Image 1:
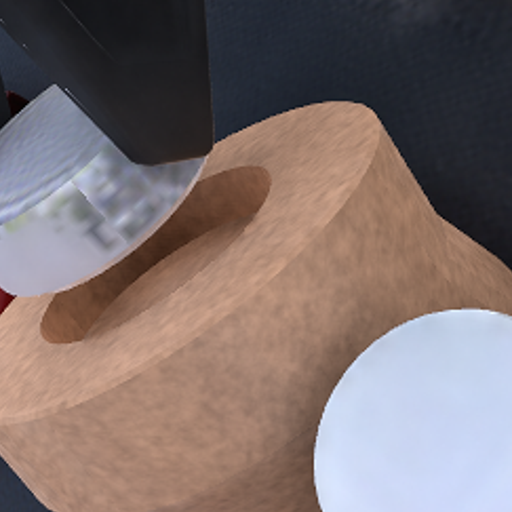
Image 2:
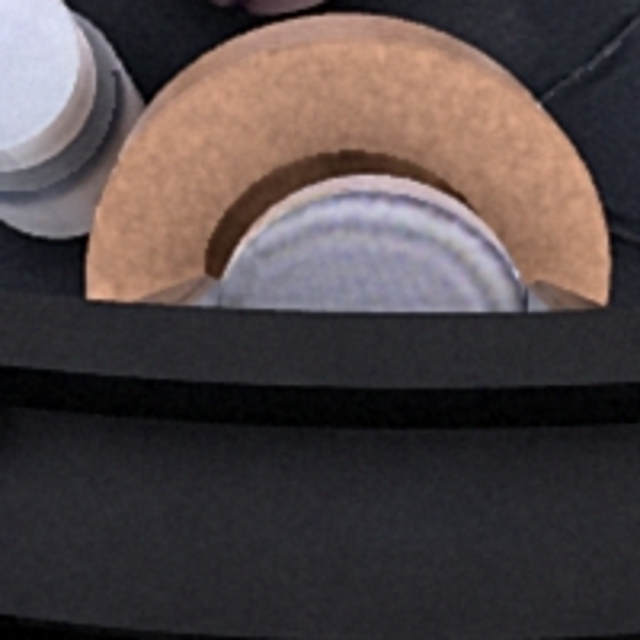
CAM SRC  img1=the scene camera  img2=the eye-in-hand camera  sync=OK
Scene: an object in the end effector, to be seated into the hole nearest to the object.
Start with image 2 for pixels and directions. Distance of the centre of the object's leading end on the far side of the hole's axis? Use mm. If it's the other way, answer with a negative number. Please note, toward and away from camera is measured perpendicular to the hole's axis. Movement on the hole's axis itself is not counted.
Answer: 0.6

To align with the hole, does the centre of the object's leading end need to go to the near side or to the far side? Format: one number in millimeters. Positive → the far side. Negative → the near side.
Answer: -0.6

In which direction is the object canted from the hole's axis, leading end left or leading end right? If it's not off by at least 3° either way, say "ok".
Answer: Right

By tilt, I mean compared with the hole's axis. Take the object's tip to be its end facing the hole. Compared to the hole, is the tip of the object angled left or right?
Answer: Right.

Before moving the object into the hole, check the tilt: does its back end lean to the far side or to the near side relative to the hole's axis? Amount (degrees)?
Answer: 9° to the near side

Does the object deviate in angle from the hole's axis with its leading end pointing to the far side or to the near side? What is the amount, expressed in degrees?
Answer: 9° to the far side

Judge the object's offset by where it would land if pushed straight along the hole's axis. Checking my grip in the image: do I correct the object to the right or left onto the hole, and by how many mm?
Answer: Left, 2.0 mm
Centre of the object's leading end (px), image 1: (106, 206)
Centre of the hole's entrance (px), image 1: (149, 252)
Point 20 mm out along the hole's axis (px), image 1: (65, 137)
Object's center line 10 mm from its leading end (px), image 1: (62, 153)
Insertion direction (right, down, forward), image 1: [0.60, 0.74, 0.31]
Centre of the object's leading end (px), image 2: (371, 315)
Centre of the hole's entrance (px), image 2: (351, 289)
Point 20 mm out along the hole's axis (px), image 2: (360, 350)
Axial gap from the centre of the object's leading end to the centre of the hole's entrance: 8.7 mm
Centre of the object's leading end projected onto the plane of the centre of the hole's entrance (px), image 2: (366, 290)
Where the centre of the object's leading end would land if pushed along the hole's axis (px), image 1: (141, 254)
